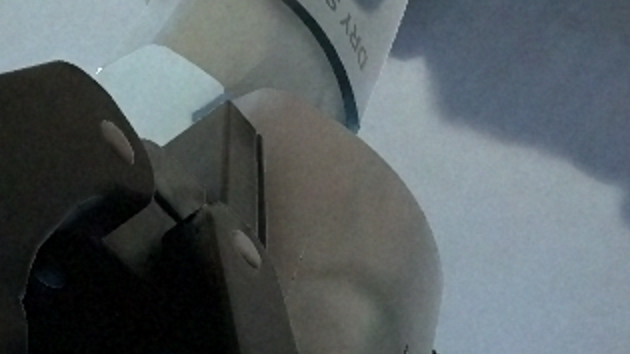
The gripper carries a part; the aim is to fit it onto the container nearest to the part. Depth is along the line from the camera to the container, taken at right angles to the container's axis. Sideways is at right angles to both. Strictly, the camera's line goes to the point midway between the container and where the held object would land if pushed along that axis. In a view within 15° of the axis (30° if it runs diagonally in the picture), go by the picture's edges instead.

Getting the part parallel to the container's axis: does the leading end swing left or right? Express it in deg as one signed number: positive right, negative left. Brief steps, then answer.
Leading end at [318, 212]
10 mm back along its center line: [302, 258]
If it were straight, that would be at [300, 258]
The difference has a component of 1.1 px right
At about 7.08 px/mm, that's 1.1 / 7.08 = 0.2 mm
Its rear end leans asin(0.2 / 10) = 1° that way, so its leading end points left
Answer: +1

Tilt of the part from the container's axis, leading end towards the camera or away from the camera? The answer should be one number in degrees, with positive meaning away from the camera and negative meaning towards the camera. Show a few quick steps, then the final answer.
If it were straight, the part would be seen about 44° from end-on
It's seen about 43° from end-on
Its rear end leans 44 - 43 = 1° towards the camera, so its leading end points away from the camera
Answer: +1

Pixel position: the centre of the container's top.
[200, 155]

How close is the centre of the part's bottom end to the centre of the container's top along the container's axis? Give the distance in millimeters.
6.6 mm

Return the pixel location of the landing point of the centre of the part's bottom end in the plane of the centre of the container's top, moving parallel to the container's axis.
[329, 184]
